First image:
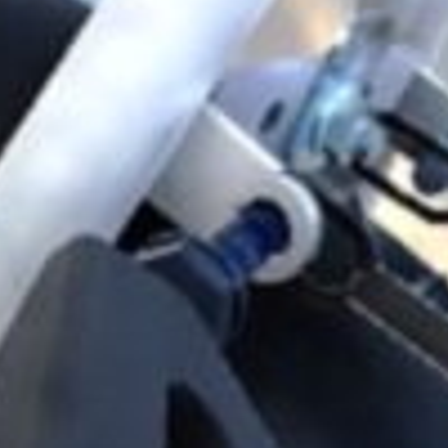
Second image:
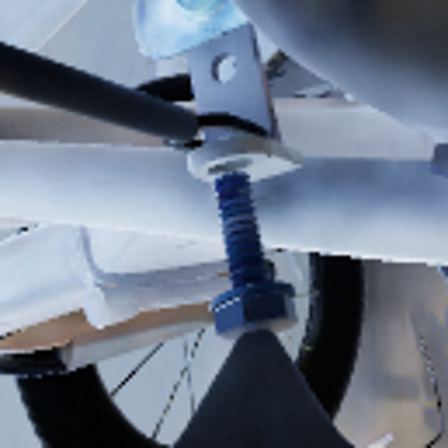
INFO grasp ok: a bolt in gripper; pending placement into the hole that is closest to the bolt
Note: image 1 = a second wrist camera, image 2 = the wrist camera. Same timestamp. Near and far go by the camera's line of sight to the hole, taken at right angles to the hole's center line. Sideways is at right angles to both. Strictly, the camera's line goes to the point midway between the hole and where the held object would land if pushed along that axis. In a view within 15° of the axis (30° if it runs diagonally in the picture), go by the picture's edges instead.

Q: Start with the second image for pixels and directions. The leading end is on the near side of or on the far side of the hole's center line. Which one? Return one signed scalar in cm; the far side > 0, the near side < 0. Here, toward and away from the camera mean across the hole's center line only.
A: 0.0

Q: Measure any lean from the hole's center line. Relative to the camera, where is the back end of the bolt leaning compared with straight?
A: Toward the camera

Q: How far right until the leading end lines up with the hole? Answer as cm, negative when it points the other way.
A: 0.0
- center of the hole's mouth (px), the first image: (261, 229)
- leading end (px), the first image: (256, 235)
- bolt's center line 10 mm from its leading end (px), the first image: (219, 266)
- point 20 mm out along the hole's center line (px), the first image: (165, 269)
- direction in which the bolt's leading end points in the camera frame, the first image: [0.40, -0.30, 0.87]
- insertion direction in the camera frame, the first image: [0.48, -0.19, 0.85]
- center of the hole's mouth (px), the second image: (230, 166)
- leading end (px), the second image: (231, 180)
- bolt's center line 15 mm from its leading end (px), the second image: (249, 280)
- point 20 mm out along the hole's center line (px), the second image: (257, 303)
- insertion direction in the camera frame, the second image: [-0.21, -0.89, 0.41]
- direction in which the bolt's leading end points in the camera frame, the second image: [-0.19, -0.83, 0.53]
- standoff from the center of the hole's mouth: 0.2 cm
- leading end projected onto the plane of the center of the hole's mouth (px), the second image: (228, 165)
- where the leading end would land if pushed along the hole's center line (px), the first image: (265, 231)
